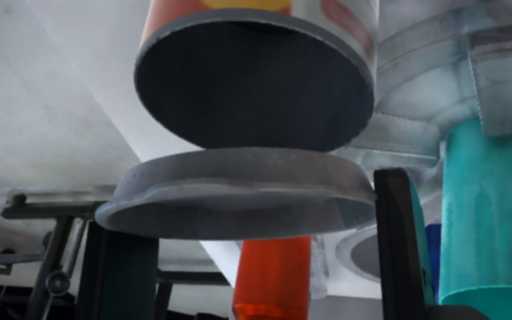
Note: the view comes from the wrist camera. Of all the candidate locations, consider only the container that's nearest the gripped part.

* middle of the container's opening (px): (252, 103)
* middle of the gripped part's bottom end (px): (243, 182)
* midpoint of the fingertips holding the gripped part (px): (249, 181)
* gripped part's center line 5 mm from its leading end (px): (244, 203)
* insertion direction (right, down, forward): [0.12, -0.87, 0.47]
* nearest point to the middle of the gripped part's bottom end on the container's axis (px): (239, 187)
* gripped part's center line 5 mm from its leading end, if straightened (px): (240, 202)
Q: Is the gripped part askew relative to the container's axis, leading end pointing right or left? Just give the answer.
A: left
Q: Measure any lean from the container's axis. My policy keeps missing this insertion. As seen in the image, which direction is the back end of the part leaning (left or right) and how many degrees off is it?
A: Right, 10 degrees
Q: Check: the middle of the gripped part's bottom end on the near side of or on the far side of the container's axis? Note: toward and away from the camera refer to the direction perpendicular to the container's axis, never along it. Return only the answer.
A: near side
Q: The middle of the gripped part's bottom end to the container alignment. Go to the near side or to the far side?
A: far side
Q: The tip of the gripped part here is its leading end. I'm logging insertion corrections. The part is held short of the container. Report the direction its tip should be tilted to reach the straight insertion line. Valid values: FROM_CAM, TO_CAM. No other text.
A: FROM_CAM
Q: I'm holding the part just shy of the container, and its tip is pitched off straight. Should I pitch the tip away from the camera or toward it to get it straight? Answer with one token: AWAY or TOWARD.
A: AWAY
